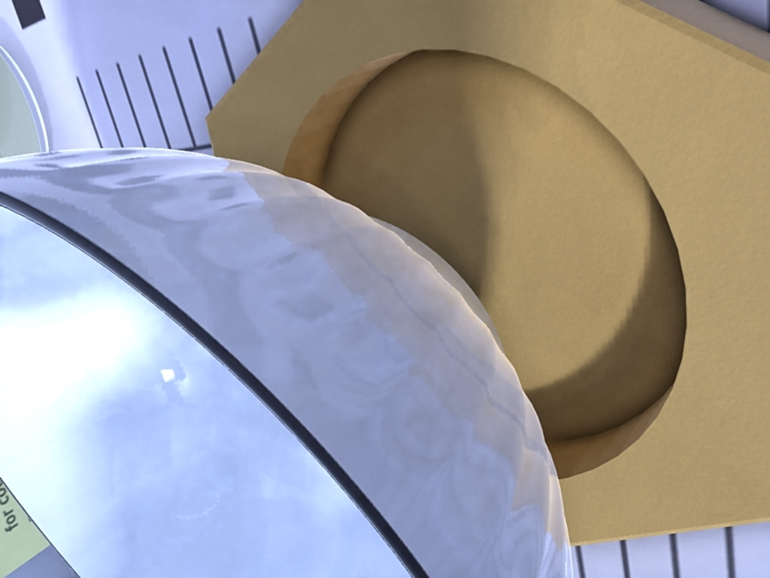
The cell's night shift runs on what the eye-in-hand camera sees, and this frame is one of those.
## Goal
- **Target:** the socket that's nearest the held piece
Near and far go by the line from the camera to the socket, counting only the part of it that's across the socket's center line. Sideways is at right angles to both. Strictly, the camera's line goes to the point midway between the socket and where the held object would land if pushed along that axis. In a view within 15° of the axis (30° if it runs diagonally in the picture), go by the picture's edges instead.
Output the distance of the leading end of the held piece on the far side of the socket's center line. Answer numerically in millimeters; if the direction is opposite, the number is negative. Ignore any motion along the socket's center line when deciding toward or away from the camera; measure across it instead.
15.2
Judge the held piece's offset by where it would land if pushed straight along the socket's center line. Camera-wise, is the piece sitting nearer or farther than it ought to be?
farther
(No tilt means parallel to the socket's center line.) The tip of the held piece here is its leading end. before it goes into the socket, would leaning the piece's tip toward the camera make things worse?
yes
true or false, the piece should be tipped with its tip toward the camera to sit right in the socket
false
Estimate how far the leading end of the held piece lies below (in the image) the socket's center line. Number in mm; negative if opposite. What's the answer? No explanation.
0.5
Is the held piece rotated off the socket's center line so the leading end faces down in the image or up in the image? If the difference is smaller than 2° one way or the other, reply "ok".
Up
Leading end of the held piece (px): [382, 339]
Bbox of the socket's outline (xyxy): [277, 49, 684, 481]
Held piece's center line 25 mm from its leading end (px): [297, 421]
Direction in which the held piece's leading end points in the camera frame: [0.57, -0.51, 0.64]
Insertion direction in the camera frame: [0.57, -0.39, 0.72]
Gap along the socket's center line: 6.2 mm
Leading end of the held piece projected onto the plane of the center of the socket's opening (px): [400, 325]
